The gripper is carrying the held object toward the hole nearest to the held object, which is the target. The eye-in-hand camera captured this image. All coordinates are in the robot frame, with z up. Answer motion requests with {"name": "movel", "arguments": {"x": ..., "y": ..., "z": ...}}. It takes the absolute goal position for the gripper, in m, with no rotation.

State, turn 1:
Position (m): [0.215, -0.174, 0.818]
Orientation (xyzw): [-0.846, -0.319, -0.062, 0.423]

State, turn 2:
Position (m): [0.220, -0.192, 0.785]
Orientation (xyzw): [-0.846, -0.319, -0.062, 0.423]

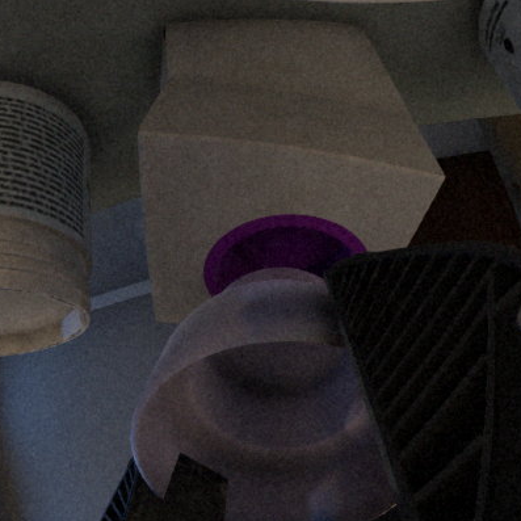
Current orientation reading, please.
[-0.846, -0.319, -0.062, 0.423]

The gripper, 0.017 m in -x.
{"name": "movel", "arguments": {"x": 0.203, "y": -0.192, "z": 0.785}}
